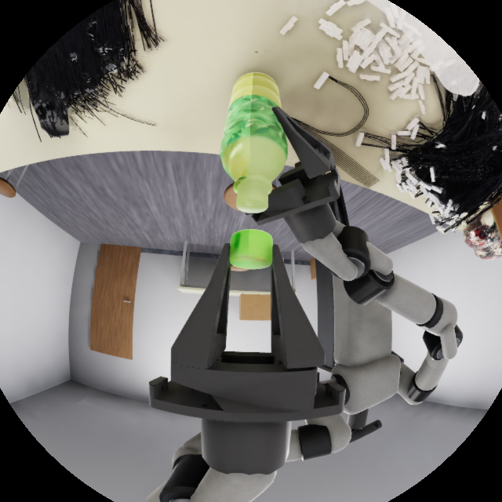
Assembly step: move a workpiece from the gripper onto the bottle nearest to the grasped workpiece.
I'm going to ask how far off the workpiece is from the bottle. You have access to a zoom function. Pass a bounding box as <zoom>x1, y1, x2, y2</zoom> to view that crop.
<zoom>190, 180, 310, 300</zoom>
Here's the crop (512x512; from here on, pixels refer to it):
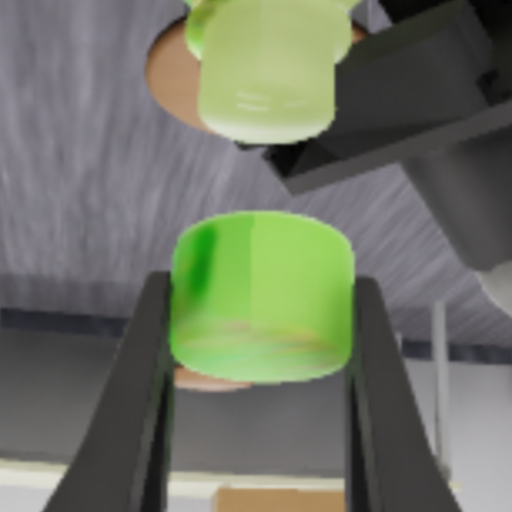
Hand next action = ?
Tilt the workpiece's back end 4° farther from the camera, pivoting on its leading end. Move the workpiece 3.3 mm closer to the camera. Then slide it straight on.
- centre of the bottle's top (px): (266, 112)
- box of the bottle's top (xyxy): [197, 75, 334, 145]
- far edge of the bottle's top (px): (265, 145)
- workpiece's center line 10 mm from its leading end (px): (262, 307)
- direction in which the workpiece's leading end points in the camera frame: [0.03, -0.93, 0.37]
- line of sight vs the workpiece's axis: 65°
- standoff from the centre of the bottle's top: 25.3 mm
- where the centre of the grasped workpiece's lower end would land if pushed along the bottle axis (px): (266, 122)
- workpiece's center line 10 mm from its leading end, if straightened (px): (262, 309)
